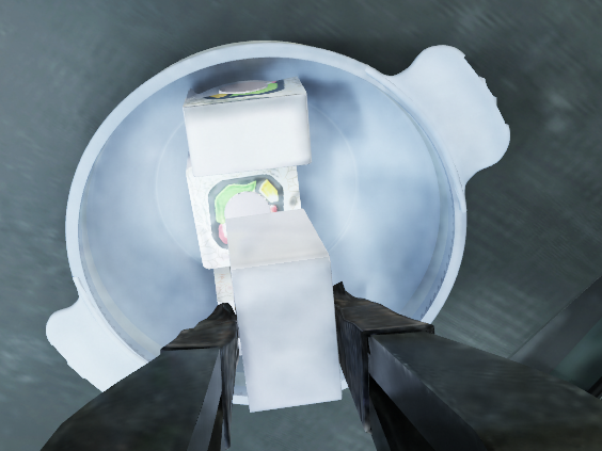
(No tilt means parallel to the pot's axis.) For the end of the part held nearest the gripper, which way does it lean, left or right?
right

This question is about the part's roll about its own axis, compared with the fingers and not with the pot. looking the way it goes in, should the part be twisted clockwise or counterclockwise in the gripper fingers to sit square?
clockwise

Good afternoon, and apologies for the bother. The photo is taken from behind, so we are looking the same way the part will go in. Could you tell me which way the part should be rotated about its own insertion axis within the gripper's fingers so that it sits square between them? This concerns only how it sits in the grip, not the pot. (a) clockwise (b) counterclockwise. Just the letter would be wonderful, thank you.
a

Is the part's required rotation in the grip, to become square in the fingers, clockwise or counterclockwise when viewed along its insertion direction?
Clockwise

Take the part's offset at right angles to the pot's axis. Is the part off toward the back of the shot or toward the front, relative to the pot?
Toward the back

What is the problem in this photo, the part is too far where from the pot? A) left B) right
A

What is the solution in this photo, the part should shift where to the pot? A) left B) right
B

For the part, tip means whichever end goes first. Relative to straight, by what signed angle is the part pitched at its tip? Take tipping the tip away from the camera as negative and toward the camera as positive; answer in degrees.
-5°

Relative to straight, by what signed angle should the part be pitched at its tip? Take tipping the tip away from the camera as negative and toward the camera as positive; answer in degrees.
+5°

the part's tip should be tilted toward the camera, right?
yes
